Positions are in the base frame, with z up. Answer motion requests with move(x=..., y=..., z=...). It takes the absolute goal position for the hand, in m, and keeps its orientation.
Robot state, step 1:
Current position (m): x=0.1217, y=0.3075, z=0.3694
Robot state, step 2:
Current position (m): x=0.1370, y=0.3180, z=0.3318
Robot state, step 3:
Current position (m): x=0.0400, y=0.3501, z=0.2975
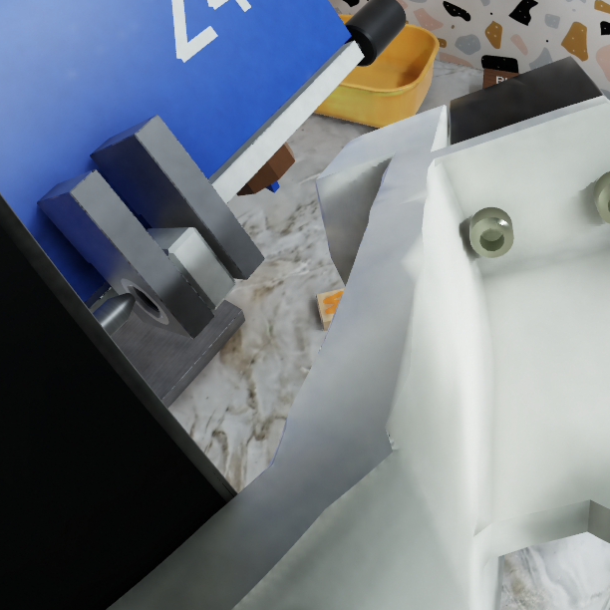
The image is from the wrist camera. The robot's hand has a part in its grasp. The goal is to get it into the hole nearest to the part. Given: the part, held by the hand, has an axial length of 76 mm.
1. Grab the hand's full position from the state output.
x=0.0400, y=0.3501, z=0.2975

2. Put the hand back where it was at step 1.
move(x=0.1217, y=0.3075, z=0.3694)
